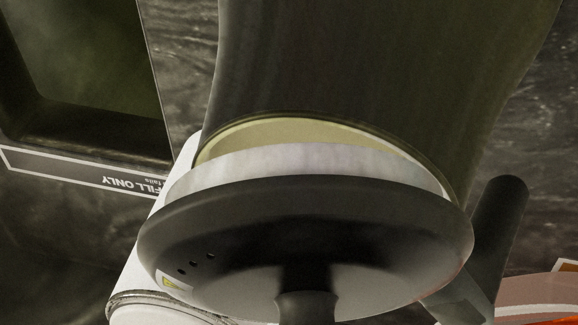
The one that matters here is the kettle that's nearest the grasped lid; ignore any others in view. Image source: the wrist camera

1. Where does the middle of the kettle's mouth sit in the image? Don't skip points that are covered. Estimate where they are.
(318, 214)
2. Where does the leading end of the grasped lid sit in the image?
(303, 210)
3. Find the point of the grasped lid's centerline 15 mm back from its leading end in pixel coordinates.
(305, 267)
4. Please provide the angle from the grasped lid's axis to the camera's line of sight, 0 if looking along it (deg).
66
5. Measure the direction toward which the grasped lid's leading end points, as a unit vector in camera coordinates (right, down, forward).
[-0.02, -0.88, 0.48]
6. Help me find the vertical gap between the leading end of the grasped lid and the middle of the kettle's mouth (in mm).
16.1
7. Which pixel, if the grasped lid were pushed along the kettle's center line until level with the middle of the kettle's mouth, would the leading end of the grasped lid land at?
(317, 163)
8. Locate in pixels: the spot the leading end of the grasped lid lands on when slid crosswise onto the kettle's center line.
(306, 259)
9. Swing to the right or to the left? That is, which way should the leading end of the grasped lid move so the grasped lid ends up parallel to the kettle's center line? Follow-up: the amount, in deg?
17 deg right
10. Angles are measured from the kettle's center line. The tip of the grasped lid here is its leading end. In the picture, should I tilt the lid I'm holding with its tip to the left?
No
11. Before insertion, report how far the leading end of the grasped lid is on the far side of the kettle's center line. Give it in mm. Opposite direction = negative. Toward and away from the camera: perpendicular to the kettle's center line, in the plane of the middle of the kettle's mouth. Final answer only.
-22.4
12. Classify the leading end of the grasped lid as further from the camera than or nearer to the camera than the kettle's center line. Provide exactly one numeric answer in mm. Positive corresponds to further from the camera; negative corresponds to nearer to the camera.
-22.4
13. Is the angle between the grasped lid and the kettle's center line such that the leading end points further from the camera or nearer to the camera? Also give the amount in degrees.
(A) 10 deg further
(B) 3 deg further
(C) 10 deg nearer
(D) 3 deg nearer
C
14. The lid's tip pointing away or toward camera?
toward
